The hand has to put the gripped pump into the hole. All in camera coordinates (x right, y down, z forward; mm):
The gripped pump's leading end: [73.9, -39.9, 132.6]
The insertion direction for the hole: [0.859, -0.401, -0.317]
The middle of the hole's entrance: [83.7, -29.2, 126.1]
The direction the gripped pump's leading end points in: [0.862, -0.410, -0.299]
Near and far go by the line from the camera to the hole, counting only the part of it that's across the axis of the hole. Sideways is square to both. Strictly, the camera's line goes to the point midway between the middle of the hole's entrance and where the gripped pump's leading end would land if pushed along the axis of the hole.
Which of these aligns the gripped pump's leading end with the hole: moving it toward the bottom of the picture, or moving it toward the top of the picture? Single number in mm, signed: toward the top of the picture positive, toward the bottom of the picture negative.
-14
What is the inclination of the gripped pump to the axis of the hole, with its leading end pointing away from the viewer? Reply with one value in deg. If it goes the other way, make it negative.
1
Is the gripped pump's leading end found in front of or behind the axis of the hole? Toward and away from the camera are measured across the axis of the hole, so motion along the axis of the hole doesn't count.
Behind
